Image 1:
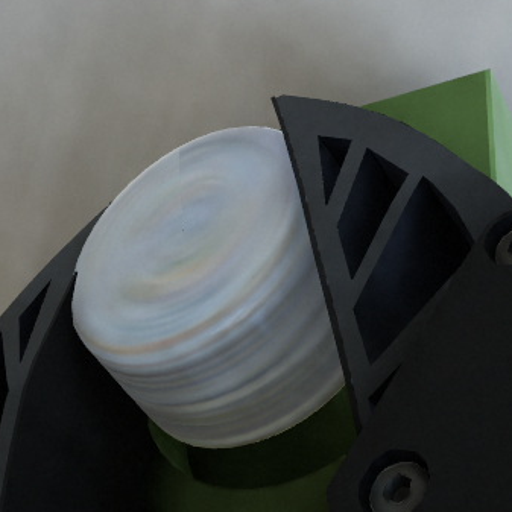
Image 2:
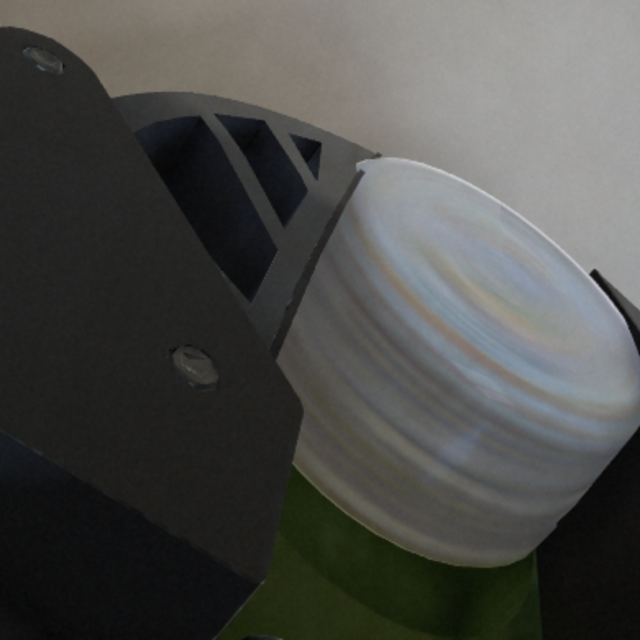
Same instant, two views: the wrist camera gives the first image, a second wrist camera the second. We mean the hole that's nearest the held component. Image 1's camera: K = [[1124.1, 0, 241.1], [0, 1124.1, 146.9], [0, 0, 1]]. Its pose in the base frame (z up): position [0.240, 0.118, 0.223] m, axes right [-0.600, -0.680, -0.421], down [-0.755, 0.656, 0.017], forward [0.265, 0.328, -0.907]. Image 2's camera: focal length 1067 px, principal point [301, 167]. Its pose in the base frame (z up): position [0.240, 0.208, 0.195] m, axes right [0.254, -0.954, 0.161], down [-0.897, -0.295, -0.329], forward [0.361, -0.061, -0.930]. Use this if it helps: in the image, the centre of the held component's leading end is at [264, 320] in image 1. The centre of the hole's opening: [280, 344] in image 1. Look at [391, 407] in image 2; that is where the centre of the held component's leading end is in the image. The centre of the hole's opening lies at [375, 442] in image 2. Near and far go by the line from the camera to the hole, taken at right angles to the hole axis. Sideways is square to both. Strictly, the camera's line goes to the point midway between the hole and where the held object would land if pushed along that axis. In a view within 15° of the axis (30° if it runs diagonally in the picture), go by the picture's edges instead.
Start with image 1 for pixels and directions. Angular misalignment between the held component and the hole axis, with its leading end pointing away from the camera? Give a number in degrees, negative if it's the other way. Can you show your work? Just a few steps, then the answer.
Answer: If it were straight, the held component would be seen about 47° from end-on
It's seen about 49° from end-on
Its rear end leans 49 - 47 = 2° further from the camera, so its leading end points nearer to the camera
Answer: -2
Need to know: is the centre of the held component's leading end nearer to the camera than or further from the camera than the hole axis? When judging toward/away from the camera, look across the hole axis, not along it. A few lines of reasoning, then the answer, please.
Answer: Image 1: leading end at [264, 320], hole at [280, 344]
Image 2: leading end at [391, 407], hole at [375, 442]
Let g be the gap along the axis, d the offset away from image 1's camera, and s the offset to the right in image 1
s ≈ 0.2 mm
In image 1 it looks 4.1 mm out along the axis: 0.71 g + 0.71 d = 4.1
In image 2 it looks -1.5 mm across the axis (down is positive): -0.69 d + 0.73 s = -1.5
Solving: g = 3.4 mm, d = 2.4 mm
Answer: further
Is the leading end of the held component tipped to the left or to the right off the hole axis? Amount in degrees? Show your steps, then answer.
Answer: Leading end at [264, 320]
20 mm back along its center line: [185, 233]
If it were straight, that would be at [195, 231]
The difference has a component of 9.6 px to the left
At about 7.65 px/mm, that's 9.6 / 7.65 = 1.3 mm
Its rear end leans asin(1.3 / 20) = 4° that way, so its leading end points to the right
Answer: right, 4°
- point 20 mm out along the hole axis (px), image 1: [213, 257]
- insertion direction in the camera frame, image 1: [0.46, 0.67, 0.58]
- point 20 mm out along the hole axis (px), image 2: [495, 325]
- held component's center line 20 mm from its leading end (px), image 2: [499, 278]
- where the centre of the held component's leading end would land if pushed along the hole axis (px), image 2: [372, 425]
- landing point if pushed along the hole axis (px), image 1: [274, 333]
